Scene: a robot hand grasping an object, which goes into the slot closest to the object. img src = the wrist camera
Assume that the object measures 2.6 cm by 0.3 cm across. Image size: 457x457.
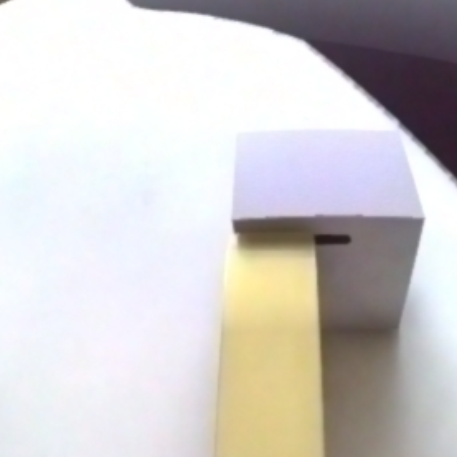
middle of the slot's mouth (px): (306, 240)

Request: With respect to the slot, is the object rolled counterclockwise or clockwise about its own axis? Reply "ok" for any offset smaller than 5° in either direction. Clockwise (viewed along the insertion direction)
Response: ok

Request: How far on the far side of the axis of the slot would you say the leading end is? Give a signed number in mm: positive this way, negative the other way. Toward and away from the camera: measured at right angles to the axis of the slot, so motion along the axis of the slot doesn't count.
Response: -3.0

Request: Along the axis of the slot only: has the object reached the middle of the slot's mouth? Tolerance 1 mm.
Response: yes
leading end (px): (270, 235)

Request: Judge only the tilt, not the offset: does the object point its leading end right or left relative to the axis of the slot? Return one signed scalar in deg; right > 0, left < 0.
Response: 0.8
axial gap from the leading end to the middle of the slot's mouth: 0.6 mm
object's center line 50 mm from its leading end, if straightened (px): (272, 369)
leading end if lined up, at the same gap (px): (306, 241)
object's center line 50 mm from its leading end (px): (269, 369)

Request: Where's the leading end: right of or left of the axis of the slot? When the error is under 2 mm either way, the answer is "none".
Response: left

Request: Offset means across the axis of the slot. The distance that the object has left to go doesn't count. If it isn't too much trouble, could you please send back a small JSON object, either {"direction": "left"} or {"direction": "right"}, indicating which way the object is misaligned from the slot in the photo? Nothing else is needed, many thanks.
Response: {"direction": "left"}
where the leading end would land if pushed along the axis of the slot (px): (270, 234)
